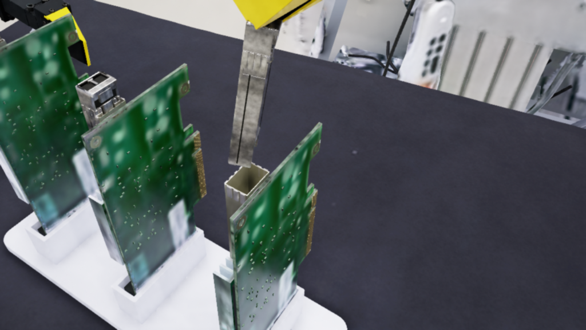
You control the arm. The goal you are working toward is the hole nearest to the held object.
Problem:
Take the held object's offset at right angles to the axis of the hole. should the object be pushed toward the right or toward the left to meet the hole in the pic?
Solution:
toward the right

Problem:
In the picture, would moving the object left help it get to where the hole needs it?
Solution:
No

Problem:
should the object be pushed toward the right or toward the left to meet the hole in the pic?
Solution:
toward the right

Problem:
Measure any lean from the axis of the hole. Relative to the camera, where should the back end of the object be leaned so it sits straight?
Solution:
Toward the camera

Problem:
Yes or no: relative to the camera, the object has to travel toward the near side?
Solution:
Yes

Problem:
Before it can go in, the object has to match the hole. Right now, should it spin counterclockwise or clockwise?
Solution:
clockwise

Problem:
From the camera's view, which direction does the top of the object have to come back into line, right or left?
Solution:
Left

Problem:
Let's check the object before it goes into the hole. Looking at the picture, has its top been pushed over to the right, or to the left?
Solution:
Right
